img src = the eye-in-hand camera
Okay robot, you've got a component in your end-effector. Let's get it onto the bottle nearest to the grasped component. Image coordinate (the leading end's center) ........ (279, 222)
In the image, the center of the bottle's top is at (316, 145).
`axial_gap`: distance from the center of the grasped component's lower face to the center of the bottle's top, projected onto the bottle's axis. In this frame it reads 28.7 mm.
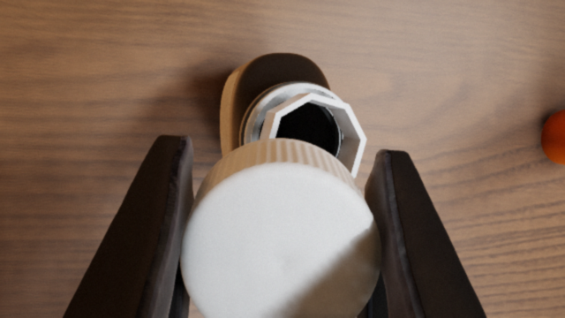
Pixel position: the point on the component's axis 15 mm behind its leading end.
(281, 260)
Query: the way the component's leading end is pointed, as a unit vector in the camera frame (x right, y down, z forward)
[-0.03, -0.23, 0.97]
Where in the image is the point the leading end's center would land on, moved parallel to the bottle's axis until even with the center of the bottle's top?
(255, 192)
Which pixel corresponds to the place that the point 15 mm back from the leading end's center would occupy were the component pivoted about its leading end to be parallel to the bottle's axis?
(298, 247)
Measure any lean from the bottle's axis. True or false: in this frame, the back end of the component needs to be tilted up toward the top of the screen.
True
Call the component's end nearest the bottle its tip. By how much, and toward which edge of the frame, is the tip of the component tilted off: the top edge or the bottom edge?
7° toward the top edge
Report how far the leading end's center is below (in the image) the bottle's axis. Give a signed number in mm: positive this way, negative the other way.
10.3
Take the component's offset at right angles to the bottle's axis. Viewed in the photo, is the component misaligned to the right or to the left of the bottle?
Left
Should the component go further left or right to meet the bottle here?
right
